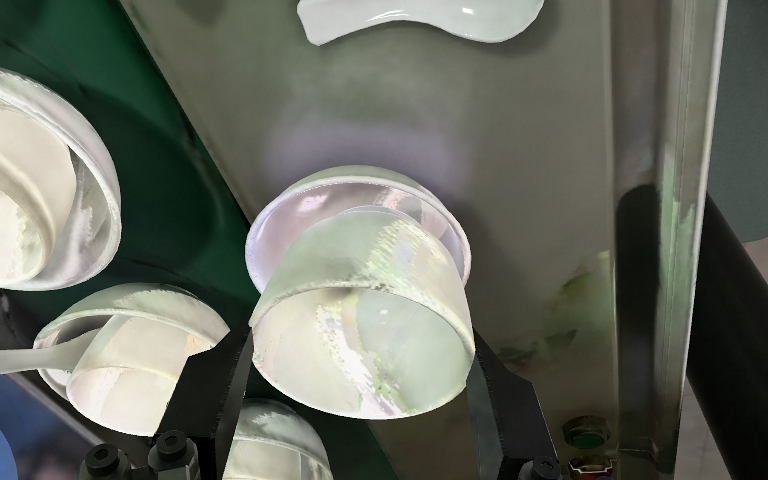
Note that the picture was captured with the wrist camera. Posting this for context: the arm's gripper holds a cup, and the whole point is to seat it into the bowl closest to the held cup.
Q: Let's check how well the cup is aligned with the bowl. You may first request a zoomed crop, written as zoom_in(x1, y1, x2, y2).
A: zoom_in(210, 0, 660, 450)
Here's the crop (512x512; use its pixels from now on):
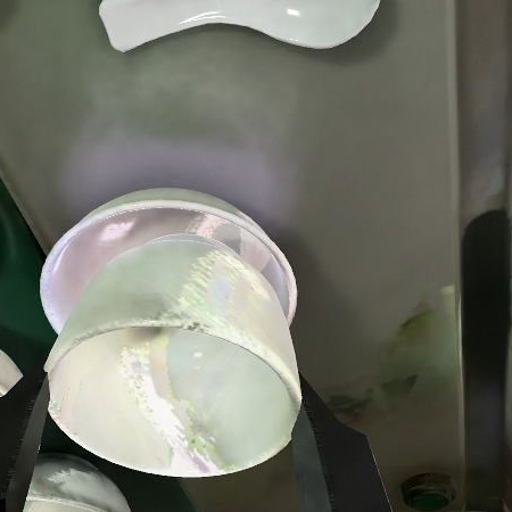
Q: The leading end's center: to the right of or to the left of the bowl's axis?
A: Right
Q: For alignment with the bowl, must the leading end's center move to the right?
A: No
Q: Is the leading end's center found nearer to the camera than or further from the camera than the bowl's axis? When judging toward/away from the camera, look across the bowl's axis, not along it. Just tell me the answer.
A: Nearer
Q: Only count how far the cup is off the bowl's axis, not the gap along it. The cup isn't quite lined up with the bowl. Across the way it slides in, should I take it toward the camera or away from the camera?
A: away
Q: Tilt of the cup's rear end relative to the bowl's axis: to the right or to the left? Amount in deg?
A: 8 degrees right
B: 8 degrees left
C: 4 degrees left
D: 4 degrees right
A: C
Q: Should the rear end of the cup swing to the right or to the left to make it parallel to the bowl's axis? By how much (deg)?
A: 4 degrees right
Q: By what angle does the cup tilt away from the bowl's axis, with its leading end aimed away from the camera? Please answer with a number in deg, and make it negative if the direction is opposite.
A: -1
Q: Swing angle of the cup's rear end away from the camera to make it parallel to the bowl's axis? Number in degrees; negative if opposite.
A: -1
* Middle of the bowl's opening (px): (168, 305)
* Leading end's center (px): (188, 282)
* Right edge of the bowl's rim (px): (289, 312)
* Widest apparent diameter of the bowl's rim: 243 px
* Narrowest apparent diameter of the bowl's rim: 171 px
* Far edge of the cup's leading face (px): (185, 325)
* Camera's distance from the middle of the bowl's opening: 22.6 cm
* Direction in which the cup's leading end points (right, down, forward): [0.09, -0.68, 0.73]
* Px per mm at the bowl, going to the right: 2.9
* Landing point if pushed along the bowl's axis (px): (189, 274)
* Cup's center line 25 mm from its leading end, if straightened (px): (186, 340)
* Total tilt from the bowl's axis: 4 degrees
